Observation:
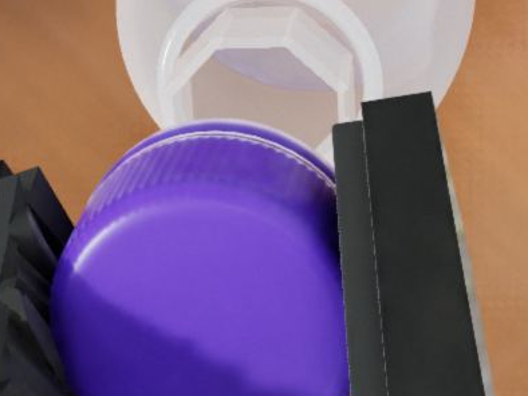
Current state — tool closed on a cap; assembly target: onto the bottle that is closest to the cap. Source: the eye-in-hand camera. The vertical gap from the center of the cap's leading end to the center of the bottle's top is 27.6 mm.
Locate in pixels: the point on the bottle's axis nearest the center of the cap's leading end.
(227, 225)

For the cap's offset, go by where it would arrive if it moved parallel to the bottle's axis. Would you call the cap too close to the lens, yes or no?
No

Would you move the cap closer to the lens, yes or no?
Yes

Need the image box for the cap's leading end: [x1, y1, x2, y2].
[85, 117, 370, 378]

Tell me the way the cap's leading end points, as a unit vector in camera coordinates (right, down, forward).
[0.12, -0.27, 0.96]

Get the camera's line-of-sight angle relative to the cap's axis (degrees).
28 degrees

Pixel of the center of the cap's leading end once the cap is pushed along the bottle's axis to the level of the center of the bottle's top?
(255, 149)

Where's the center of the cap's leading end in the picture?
(226, 251)

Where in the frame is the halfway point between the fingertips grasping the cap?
(215, 217)

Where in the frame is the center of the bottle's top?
(256, 127)
